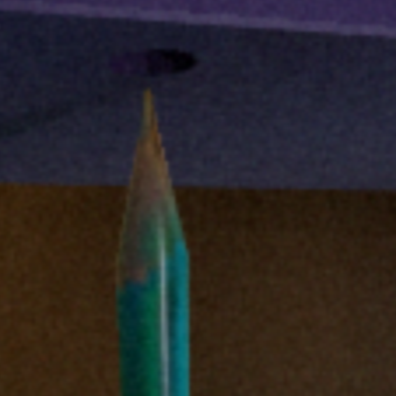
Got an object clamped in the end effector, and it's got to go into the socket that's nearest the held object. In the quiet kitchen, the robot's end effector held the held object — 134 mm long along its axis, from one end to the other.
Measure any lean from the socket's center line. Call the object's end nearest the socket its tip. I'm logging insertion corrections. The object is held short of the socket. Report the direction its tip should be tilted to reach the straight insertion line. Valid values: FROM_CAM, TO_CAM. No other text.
FROM_CAM
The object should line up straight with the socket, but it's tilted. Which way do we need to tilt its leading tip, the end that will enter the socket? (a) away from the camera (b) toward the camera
a
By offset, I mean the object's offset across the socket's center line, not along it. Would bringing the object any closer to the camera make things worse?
No
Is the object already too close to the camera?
No
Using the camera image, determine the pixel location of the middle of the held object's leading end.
(147, 89)
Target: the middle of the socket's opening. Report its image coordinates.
(151, 63)
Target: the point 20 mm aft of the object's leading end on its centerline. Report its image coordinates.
(153, 326)
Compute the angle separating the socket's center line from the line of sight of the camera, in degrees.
76.8°
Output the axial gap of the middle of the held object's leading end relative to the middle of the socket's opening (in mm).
0.9 mm
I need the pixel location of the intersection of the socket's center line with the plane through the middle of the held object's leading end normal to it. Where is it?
(151, 75)
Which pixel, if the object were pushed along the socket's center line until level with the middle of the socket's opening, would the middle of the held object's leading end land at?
(147, 77)
